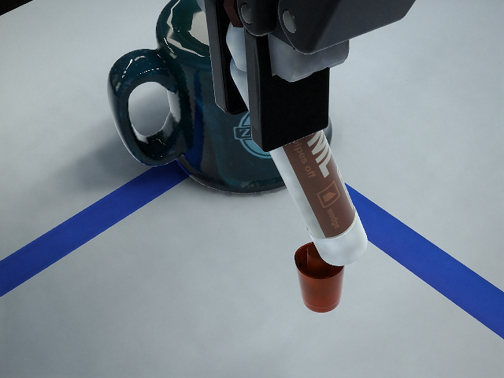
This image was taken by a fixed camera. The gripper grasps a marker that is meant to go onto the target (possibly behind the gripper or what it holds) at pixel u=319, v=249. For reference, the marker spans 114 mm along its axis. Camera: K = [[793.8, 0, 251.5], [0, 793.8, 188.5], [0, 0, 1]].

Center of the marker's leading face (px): (342, 244)
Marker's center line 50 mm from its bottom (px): (302, 155)
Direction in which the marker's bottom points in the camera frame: [0.33, 0.60, 0.73]
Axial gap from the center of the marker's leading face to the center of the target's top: 5.1 mm
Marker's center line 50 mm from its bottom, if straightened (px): (342, 138)
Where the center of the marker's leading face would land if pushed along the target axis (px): (342, 254)

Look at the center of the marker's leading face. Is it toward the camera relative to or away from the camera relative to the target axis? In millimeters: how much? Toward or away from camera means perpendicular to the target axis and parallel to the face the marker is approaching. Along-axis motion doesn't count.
Toward, 2.3 mm

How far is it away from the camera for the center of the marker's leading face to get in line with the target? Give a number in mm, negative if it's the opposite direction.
2.3

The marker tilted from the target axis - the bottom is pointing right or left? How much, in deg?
Right, 14°

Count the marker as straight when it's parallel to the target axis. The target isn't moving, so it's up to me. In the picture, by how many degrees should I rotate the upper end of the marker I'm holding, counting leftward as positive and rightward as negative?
-14°

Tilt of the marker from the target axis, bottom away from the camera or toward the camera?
Away

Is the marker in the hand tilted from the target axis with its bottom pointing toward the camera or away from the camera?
Away
